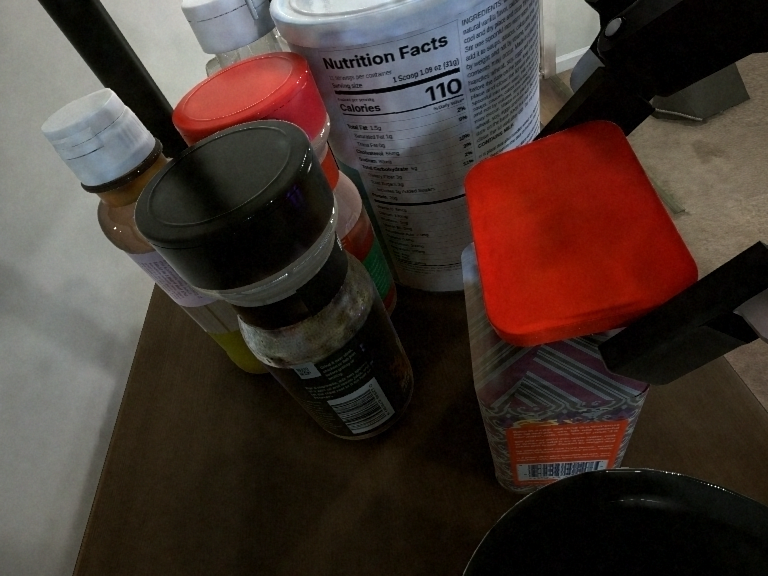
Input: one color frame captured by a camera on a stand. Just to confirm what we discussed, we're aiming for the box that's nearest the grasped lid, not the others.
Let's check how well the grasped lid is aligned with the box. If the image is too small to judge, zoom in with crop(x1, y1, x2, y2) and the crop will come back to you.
crop(348, 30, 768, 450)
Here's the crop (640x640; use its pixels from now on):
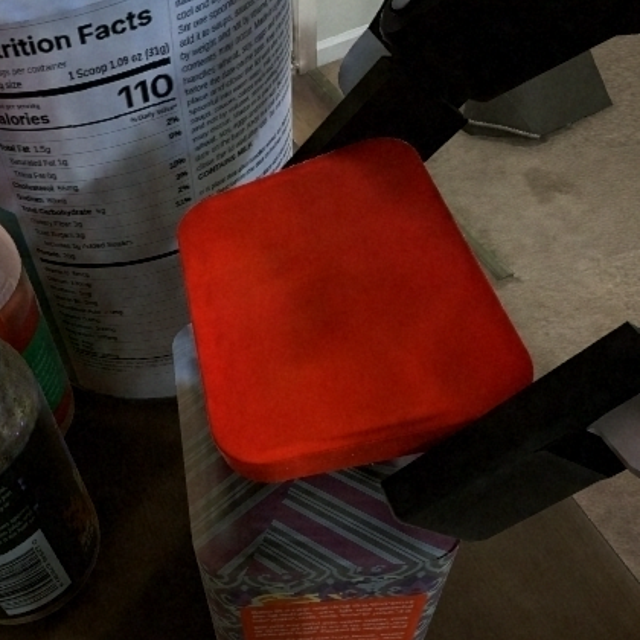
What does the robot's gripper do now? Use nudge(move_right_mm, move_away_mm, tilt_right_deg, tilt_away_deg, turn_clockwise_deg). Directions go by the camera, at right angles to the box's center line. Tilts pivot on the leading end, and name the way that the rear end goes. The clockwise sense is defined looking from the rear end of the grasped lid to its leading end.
nudge(-5.0, -7.6, 9, 6, 0)
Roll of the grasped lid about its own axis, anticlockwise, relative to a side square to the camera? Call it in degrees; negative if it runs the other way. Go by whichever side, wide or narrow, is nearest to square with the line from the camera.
4.3
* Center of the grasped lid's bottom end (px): (325, 308)
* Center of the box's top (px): (294, 419)
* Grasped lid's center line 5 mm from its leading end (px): (321, 289)
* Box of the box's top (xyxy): [166, 290, 483, 584]
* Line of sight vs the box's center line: 36.4°
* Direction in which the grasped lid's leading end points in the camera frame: [0.43, 0.54, 0.73]
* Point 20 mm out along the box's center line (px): (294, 351)
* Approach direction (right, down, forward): [0.27, 0.62, 0.74]
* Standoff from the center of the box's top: 22.7 mm
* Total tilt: 10.7°
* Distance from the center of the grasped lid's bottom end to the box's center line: 9.1 mm
